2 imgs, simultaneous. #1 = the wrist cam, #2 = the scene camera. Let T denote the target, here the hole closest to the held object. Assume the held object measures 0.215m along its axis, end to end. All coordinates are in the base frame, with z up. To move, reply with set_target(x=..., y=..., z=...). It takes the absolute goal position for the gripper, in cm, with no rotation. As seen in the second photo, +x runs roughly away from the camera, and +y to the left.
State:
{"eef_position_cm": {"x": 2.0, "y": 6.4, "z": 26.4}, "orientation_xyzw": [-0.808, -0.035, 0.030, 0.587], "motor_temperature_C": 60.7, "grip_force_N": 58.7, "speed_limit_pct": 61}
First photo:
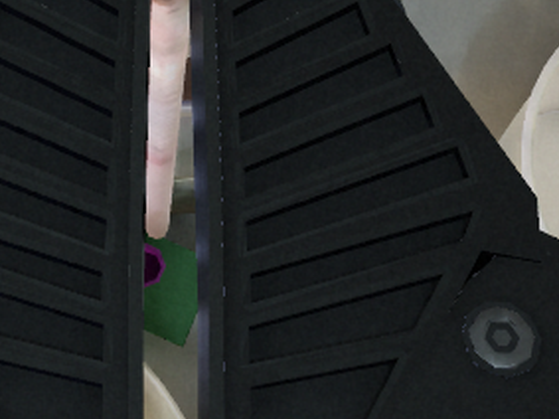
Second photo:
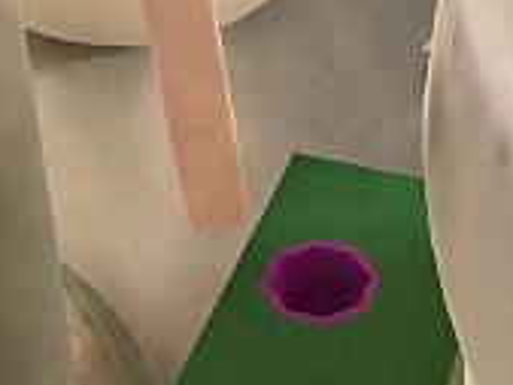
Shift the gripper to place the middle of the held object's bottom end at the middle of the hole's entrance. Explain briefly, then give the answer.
Now at {"x": 2.0, "y": 6.4, "z": 26.4}
Move by {"x": -0.2, "y": -0.9, "z": -0.6}
x: 2.0 - 0.2 = 1.8
y: 6.4 - 0.9 = 5.5
z: 26.4 - 0.6 = 25.8
=> set_target(x=1.8, y=5.5, z=25.8)
